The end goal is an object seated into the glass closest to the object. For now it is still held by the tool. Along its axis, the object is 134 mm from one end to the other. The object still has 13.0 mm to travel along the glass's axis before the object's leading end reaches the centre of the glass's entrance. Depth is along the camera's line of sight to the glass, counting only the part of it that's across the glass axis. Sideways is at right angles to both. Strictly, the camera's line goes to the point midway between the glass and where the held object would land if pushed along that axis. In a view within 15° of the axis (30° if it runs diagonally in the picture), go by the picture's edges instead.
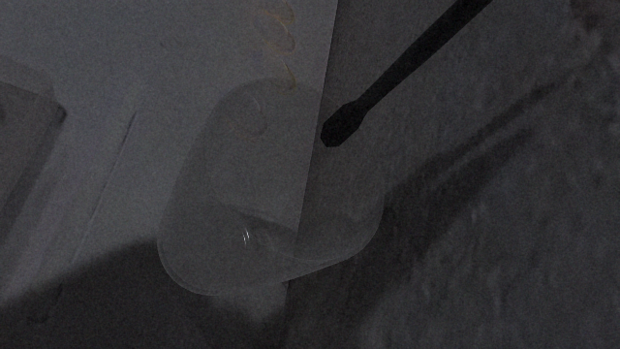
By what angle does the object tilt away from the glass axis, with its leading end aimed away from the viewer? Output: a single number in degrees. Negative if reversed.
-8

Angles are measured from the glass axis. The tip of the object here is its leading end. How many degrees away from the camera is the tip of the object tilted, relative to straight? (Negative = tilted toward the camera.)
-8°

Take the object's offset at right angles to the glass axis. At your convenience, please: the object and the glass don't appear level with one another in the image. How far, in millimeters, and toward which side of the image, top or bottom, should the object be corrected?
Toward the bottom, 1.1 mm

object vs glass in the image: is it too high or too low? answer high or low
high

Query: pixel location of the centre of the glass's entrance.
(304, 162)

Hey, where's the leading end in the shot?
(323, 142)

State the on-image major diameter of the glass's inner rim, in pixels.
198

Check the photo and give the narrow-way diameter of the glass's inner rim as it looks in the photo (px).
151

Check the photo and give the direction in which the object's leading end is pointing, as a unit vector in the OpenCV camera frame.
[-0.56, 0.49, 0.67]

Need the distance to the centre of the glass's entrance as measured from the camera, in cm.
13.3 cm

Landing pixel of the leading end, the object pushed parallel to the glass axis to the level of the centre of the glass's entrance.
(303, 160)
